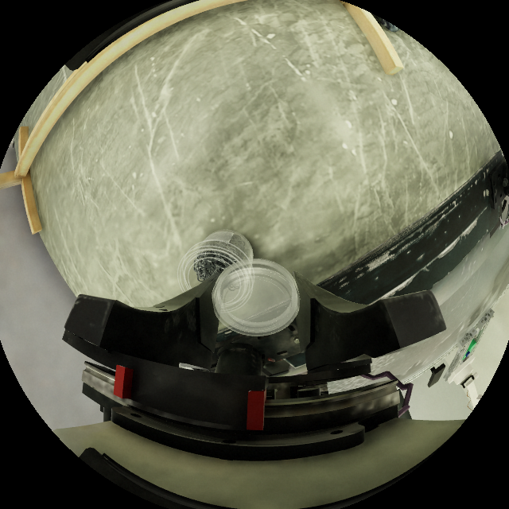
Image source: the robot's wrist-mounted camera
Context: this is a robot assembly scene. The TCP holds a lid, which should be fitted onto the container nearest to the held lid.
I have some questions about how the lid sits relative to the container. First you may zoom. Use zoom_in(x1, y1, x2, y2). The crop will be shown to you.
zoom_in(160, 160, 390, 390)
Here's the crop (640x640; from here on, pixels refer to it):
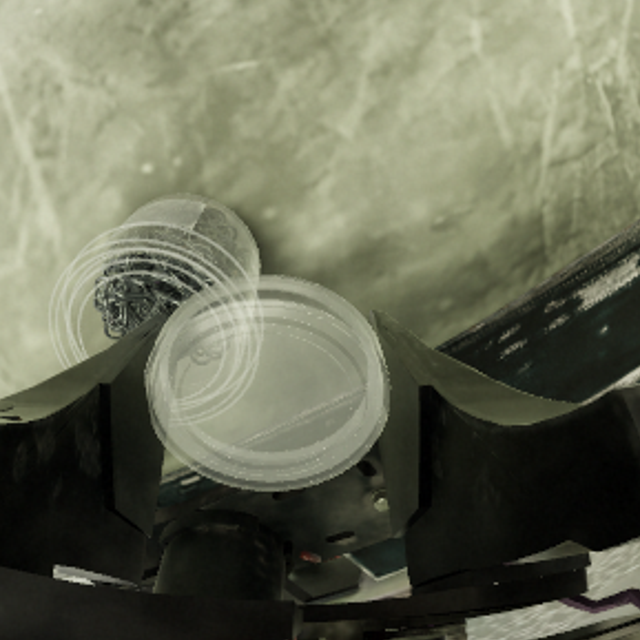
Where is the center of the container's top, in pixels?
(148, 343)
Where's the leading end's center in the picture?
(267, 379)
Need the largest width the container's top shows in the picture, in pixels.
180 px
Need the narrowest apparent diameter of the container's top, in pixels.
146 px
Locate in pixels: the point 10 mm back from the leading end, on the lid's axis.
(266, 404)
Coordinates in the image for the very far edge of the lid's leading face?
(239, 457)
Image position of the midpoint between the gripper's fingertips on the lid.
(268, 309)
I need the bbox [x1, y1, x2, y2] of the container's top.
[65, 260, 238, 413]
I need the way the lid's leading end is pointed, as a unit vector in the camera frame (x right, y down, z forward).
[0.05, -0.39, 0.92]
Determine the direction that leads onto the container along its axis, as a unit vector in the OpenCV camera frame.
[0.06, -0.40, 0.92]
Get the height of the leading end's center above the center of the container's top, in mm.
7 mm
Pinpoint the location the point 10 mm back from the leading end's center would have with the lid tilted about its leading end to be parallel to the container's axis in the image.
(265, 404)
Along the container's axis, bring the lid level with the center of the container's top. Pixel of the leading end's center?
(269, 363)
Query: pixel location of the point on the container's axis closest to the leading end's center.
(142, 357)
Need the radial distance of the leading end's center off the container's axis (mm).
32 mm
